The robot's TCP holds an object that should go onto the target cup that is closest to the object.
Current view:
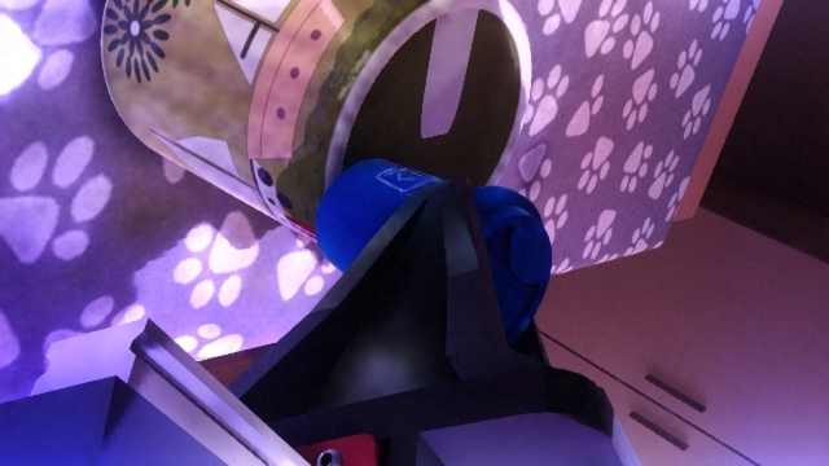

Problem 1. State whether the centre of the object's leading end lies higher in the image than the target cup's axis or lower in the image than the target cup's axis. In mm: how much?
lower, 25 mm

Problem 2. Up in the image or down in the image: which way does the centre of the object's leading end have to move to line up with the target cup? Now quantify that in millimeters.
up, 25 mm

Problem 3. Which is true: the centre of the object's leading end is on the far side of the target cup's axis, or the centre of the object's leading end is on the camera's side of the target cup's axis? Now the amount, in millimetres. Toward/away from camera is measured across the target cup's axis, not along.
camera's side, 18 mm

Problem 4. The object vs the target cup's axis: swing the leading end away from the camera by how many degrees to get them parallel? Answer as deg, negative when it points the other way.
-8

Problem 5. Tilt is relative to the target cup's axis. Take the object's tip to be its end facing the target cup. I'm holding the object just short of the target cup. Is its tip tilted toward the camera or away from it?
Away from the camera.

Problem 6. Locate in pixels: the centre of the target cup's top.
(436, 135)

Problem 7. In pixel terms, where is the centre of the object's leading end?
(360, 212)

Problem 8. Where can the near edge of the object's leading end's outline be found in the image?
(319, 194)

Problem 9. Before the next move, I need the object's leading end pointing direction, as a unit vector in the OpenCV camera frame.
[-0.64, -0.36, 0.68]

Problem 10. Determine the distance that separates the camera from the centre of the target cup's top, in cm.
20.9 cm

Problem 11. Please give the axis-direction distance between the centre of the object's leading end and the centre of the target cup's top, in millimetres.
5 mm

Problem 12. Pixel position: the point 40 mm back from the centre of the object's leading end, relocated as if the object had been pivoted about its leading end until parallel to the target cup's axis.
(492, 292)

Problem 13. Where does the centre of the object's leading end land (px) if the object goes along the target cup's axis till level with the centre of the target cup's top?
(347, 204)

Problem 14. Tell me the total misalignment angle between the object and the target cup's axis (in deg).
8 degrees
